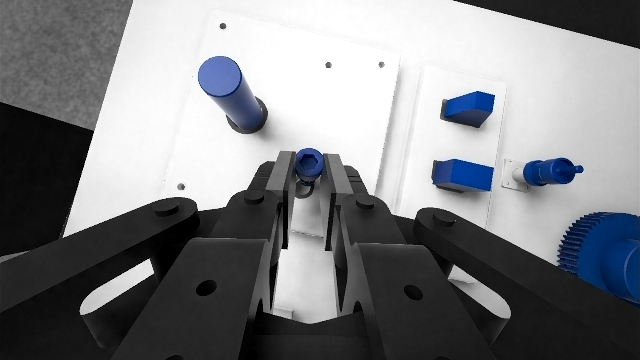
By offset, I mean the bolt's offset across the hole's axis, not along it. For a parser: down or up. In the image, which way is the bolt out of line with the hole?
up
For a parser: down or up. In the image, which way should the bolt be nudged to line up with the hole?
down
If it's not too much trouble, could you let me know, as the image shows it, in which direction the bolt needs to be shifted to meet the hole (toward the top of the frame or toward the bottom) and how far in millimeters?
Toward the bottom of the frame, 4 mm
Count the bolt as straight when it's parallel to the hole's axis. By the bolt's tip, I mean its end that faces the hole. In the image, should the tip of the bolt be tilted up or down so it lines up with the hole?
up
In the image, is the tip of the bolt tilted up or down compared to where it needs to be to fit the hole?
down
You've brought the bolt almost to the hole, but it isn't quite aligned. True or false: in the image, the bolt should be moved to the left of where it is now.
True
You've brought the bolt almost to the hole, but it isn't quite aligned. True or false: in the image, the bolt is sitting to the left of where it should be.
False
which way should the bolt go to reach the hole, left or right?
left
